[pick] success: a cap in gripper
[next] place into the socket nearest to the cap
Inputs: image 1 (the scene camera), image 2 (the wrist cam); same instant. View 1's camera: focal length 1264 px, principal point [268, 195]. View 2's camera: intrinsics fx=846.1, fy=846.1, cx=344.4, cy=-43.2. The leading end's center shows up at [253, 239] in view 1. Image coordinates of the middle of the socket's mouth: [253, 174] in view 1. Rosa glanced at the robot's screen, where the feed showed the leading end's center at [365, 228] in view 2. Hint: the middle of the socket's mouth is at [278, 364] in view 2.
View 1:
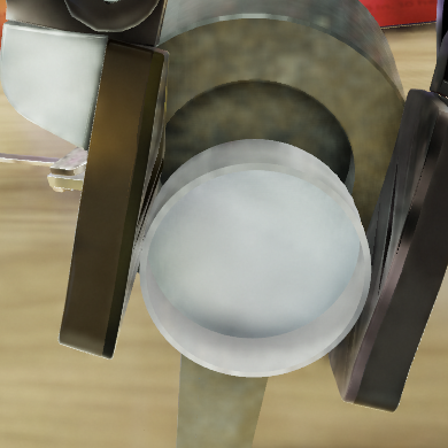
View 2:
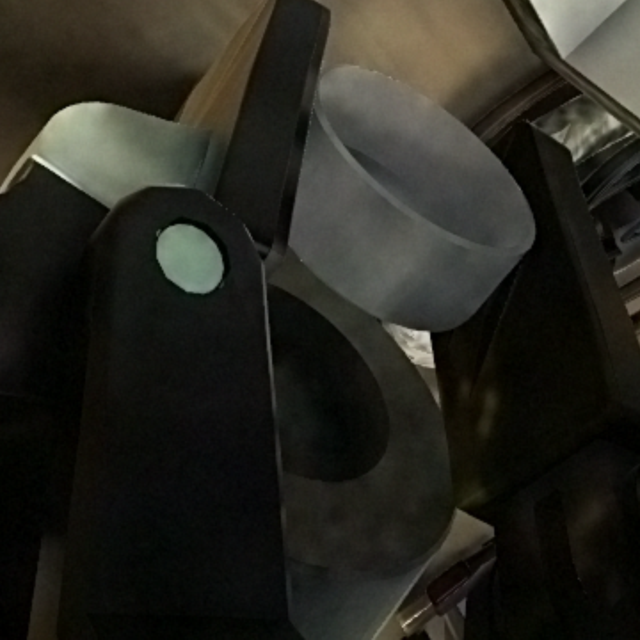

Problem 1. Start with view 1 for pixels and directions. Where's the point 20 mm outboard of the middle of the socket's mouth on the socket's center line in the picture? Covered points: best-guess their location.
[254, 242]

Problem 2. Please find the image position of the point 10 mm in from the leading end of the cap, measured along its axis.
[255, 269]

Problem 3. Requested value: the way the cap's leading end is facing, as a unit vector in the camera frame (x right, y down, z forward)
[-0.04, -0.33, 0.94]

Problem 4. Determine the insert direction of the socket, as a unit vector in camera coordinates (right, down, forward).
[-0.02, -0.45, 0.89]

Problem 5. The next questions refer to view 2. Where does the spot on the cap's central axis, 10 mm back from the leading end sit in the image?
[417, 160]

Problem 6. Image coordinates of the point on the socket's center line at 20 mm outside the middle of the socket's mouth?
[372, 219]

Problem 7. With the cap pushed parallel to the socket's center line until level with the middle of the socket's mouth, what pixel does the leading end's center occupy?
[279, 362]

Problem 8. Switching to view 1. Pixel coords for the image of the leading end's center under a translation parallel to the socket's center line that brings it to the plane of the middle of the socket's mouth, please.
[252, 176]

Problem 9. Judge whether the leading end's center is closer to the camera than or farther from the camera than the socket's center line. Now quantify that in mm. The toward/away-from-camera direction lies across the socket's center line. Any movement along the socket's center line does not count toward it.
farther, 0.2 mm

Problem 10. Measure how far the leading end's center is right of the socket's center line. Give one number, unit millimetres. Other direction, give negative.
-0.1

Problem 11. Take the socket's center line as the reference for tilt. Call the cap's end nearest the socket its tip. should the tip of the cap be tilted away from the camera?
no

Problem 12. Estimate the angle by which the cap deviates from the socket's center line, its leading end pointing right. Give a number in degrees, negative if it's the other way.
-1
